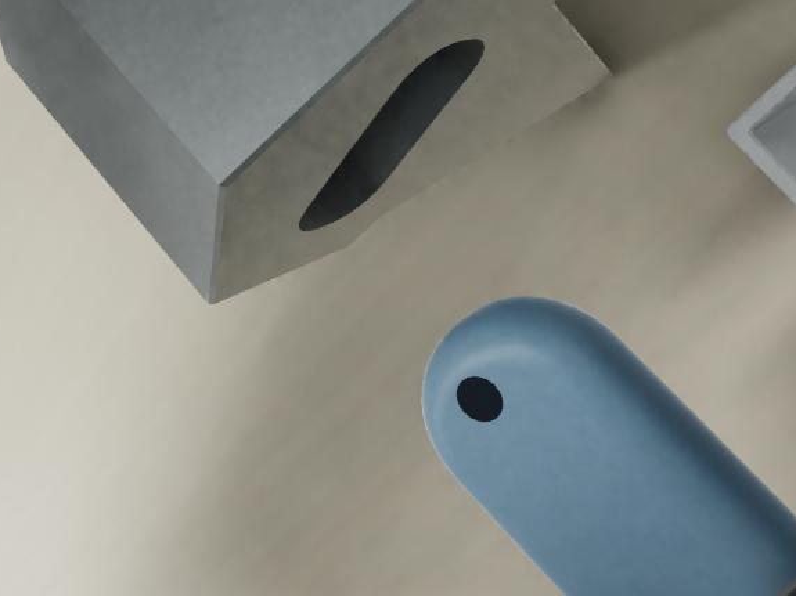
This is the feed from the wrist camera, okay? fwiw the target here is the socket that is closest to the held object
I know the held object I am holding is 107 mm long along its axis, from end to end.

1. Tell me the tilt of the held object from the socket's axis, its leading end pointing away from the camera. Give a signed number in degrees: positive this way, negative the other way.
-5
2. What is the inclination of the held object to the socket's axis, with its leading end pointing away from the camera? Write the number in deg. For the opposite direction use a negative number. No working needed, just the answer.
-5
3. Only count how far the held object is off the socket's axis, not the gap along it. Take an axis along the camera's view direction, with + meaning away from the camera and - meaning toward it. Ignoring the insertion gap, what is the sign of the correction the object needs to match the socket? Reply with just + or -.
-
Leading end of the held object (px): (453, 326)
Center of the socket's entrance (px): (389, 140)
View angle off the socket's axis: 73°
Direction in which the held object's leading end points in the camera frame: [-0.68, -0.72, 0.12]
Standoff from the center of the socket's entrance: 24 mm
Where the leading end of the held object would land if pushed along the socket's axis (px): (336, 195)
